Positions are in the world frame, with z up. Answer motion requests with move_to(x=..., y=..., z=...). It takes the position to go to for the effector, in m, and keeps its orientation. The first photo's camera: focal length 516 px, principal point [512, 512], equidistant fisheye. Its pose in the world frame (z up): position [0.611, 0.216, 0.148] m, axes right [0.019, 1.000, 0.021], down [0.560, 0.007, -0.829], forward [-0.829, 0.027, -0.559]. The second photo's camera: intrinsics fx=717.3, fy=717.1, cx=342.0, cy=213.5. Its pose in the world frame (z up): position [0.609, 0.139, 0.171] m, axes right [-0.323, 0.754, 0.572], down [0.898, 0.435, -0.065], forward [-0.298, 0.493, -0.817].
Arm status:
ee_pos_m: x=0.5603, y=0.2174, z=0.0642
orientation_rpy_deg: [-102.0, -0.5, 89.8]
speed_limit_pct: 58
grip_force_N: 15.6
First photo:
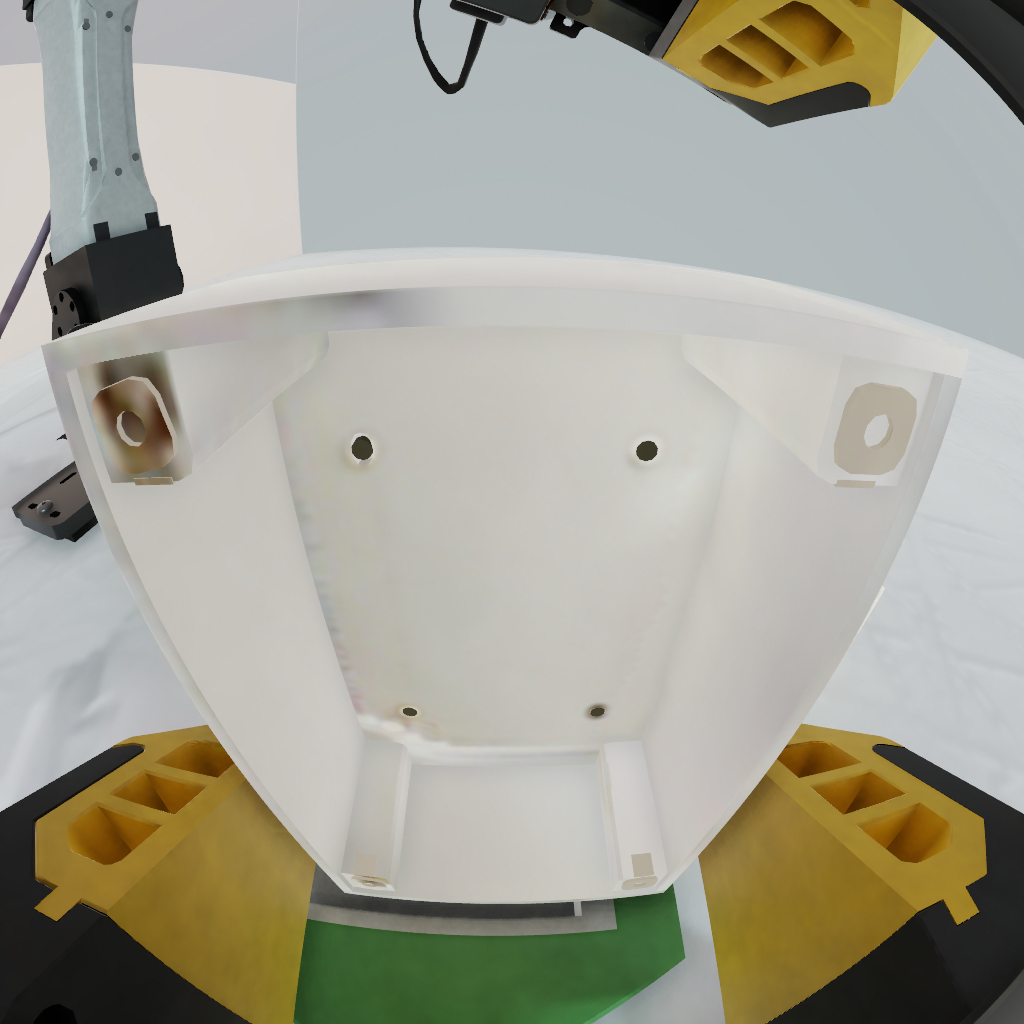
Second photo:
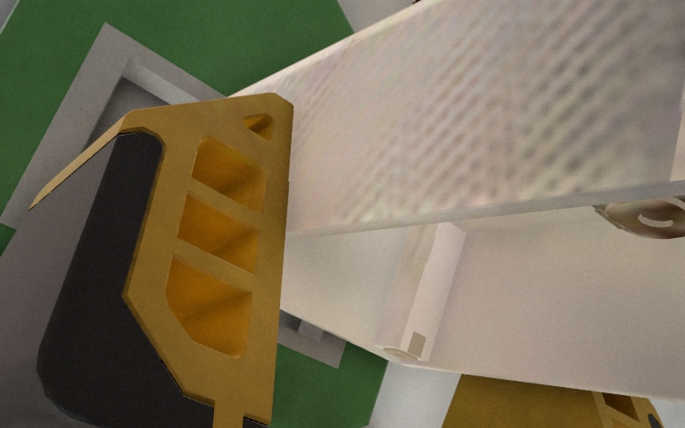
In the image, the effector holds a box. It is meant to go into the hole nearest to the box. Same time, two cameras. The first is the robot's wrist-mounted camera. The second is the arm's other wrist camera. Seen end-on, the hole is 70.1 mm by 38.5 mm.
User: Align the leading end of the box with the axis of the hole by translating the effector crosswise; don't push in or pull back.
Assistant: move_to(x=0.5601, y=0.1999, z=0.0642)

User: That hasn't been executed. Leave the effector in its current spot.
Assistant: move_to(x=0.5603, y=0.2174, z=0.0642)
